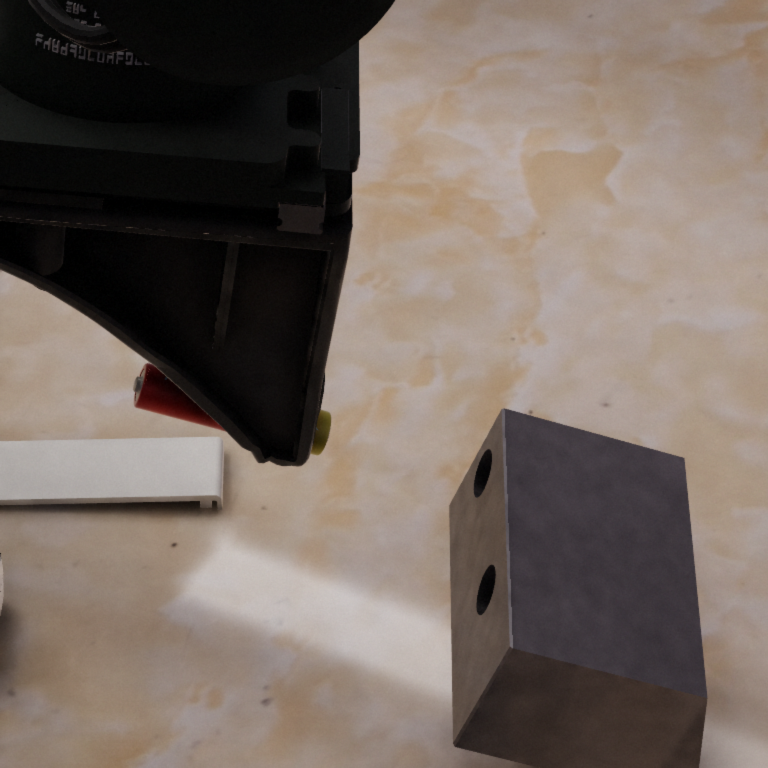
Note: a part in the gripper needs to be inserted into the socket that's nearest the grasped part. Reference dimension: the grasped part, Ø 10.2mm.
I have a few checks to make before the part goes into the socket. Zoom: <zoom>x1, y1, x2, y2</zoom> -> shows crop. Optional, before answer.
<zoom>270, 310, 550, 590</zoom>
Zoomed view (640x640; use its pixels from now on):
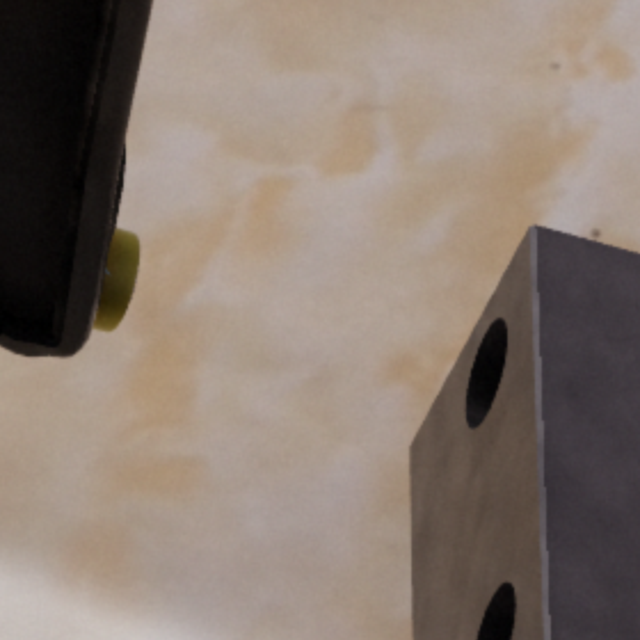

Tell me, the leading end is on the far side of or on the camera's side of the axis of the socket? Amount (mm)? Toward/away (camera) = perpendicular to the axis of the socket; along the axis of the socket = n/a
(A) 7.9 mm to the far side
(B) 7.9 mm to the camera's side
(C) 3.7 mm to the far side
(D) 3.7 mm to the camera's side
B

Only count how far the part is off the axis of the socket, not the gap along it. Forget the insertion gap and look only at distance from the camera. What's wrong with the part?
Too close to the camera.

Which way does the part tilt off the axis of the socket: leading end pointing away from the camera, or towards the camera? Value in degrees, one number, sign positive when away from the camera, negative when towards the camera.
0
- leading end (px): (127, 284)
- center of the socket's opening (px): (486, 373)
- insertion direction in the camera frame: [0.94, 0.26, 0.23]
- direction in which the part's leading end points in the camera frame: [0.94, 0.26, 0.23]

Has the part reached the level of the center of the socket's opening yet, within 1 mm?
no
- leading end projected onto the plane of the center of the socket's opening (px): (505, 386)
